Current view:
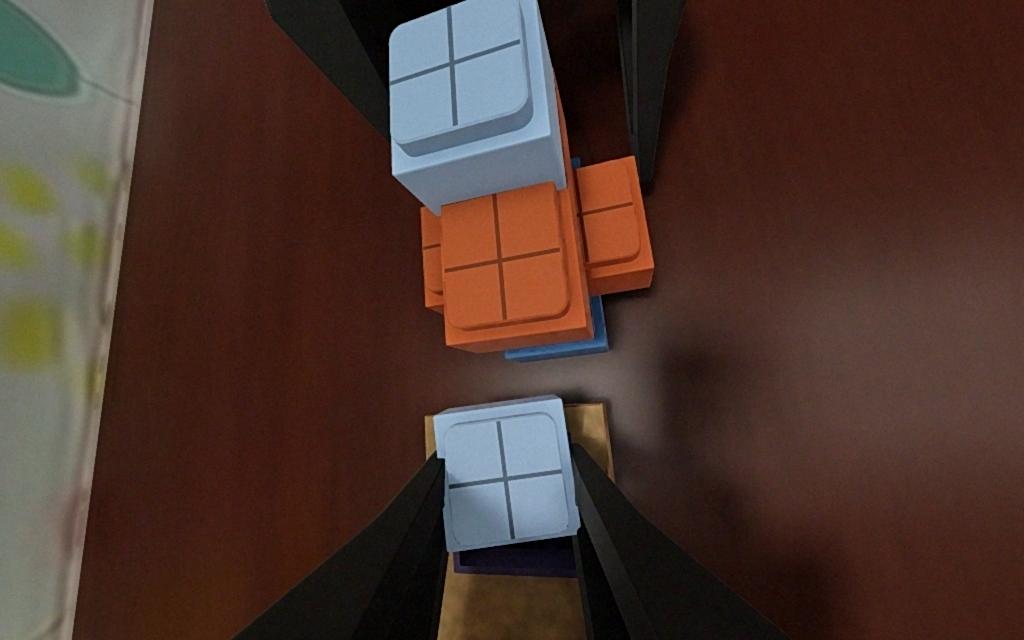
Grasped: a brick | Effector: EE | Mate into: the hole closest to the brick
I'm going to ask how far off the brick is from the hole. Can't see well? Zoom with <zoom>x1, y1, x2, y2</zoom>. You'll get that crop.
<zoom>310, 280, 670, 640</zoom>
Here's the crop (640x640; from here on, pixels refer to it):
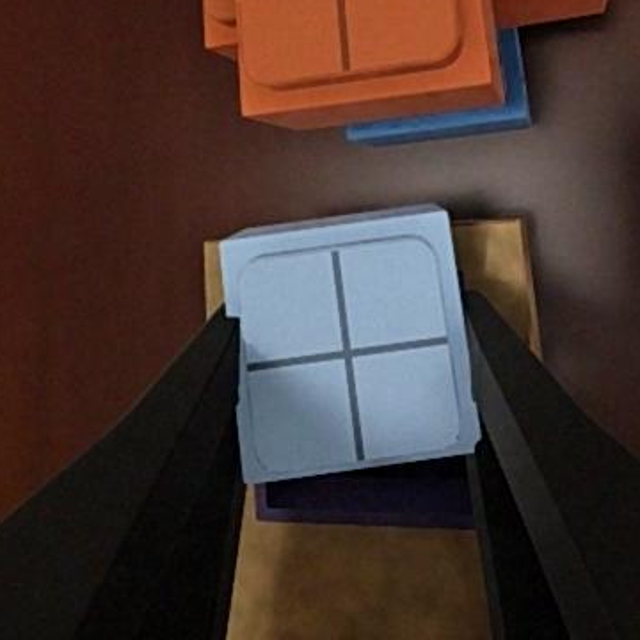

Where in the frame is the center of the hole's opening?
[358, 396]

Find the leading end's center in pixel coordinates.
[350, 314]

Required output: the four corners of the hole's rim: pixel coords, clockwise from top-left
[256, 292], [451, 282], [475, 515], [266, 508]

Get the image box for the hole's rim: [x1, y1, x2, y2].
[256, 282, 475, 515]

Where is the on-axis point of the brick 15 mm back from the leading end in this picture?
[348, 336]

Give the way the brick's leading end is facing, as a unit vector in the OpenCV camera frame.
[0.01, 0.14, 0.99]

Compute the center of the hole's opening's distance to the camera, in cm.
12.7 cm

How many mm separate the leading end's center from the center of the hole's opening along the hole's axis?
6.5 mm

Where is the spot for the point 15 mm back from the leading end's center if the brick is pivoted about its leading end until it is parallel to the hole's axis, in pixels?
[320, 331]

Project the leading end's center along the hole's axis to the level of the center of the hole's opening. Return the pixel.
[361, 308]

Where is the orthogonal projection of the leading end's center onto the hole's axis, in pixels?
[347, 407]

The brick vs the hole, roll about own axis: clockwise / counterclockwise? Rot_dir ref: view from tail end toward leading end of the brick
counterclockwise

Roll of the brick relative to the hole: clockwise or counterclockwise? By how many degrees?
3 deg counterclockwise

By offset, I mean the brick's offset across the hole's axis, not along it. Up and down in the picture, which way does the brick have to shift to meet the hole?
Down

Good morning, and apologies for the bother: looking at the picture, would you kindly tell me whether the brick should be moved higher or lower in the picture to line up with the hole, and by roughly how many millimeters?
Lower, by 14.0 mm

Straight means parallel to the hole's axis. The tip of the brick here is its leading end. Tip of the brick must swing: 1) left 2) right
2

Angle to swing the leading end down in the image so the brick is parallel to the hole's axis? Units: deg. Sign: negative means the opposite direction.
2

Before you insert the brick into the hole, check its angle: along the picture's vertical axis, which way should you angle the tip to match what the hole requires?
Down
